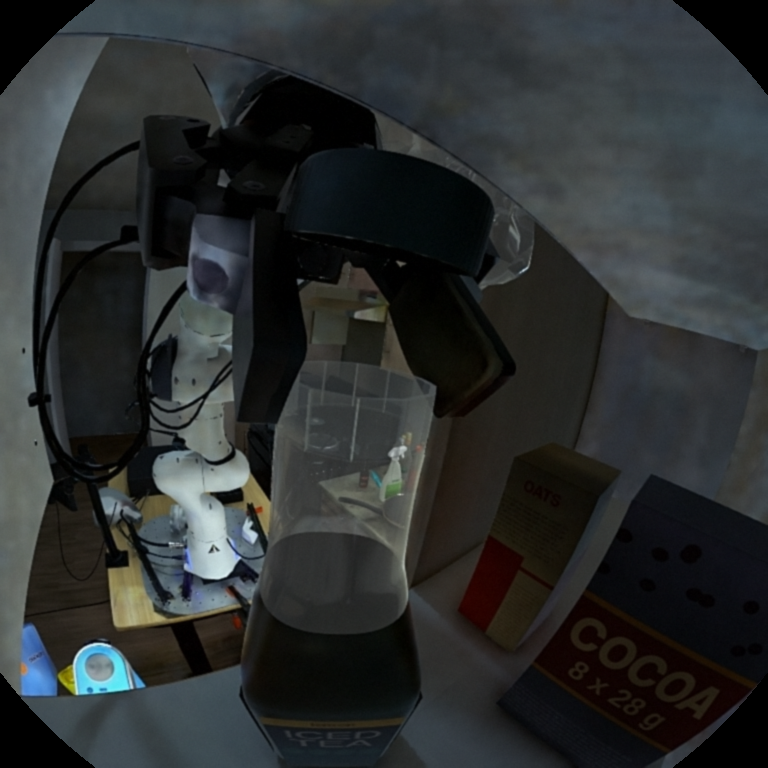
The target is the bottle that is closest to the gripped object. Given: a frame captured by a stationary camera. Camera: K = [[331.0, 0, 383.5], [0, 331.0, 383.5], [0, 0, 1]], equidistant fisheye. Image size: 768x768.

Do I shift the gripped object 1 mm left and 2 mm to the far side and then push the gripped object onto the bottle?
No. Swing the gripped object's rear end 5.2 deg left and 6.2 deg to the far side, pivoting on its bottom. Then make that move, and slide it straight on.
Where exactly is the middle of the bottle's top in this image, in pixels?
(357, 376)
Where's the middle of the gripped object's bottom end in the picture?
(380, 252)
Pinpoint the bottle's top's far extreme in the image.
(360, 362)
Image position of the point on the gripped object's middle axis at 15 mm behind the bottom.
(397, 185)
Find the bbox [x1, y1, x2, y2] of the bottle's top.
[278, 359, 435, 400]
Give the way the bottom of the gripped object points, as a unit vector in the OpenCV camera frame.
[-0.23, 0.92, 0.32]
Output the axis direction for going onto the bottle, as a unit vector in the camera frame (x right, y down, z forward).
[-0.14, 0.96, 0.23]
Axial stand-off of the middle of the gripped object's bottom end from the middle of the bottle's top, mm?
27 mm
